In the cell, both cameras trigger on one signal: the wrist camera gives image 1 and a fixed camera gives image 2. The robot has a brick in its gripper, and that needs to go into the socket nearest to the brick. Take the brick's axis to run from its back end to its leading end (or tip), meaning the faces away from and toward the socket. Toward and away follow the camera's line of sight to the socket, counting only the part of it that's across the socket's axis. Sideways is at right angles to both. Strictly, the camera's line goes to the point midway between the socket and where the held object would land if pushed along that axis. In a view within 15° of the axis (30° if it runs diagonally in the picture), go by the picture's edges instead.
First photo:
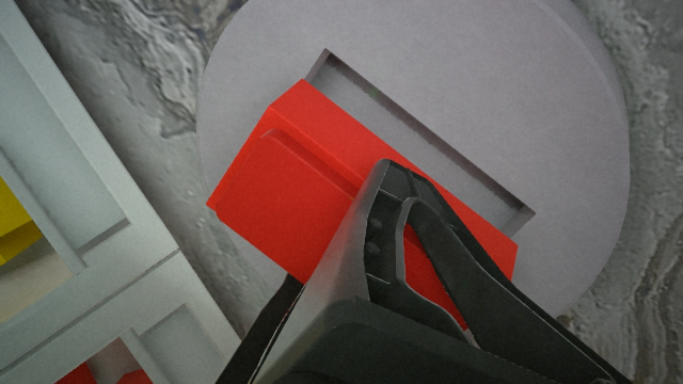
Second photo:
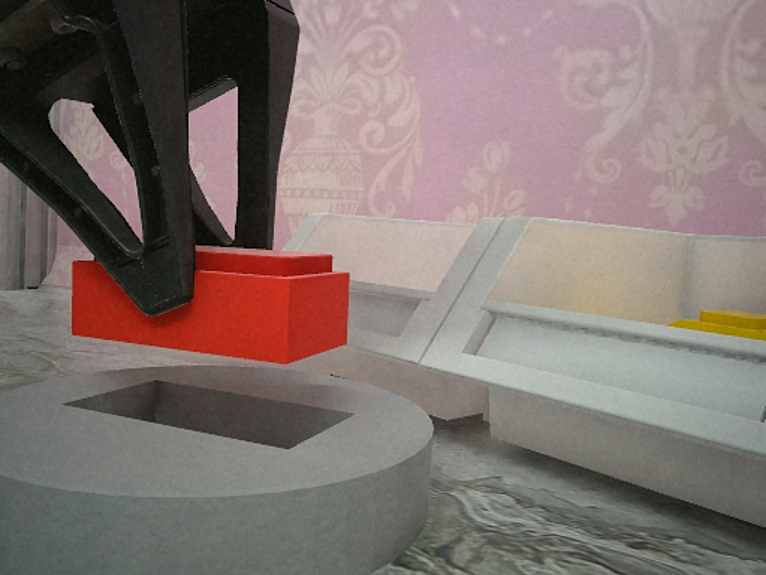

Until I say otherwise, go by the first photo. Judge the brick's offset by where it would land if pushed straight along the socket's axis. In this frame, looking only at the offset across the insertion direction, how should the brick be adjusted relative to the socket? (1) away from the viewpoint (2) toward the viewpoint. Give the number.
1
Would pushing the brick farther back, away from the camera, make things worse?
No
